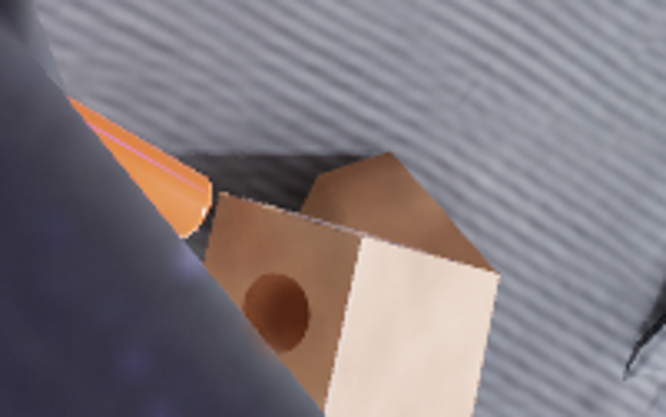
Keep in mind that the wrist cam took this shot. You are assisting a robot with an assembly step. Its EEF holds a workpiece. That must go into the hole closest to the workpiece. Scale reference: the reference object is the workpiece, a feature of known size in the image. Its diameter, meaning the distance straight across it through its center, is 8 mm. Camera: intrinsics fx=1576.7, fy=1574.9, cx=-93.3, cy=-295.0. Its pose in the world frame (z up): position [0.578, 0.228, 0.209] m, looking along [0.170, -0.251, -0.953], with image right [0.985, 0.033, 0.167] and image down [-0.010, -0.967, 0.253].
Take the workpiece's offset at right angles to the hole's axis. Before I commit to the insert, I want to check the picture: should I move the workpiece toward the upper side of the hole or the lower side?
Move it toward the lower side in the picture.
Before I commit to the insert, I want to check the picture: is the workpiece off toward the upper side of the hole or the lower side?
It's off toward the upper side in the picture.
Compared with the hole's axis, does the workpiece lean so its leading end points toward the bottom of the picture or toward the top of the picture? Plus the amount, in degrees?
15° down
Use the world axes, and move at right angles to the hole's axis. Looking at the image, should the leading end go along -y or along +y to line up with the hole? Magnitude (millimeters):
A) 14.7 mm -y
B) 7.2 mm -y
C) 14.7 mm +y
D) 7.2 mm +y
B
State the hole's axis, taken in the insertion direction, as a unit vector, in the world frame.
[0.77, -0.48, -0.42]
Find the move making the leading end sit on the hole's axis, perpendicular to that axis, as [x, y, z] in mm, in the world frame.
[-0.1, -7.2, 8.1]
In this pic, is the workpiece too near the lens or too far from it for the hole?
Too far
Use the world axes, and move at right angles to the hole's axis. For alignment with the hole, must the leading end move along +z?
yes
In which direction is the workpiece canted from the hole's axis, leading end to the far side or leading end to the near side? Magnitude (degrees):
27° to the near side
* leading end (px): (192, 207)
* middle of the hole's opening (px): (275, 312)
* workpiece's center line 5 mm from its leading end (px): (159, 188)
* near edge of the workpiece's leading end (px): (210, 206)
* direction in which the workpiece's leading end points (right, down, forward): [0.83, 0.52, 0.19]
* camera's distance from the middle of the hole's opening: 21.5 cm
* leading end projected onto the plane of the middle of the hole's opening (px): (257, 224)
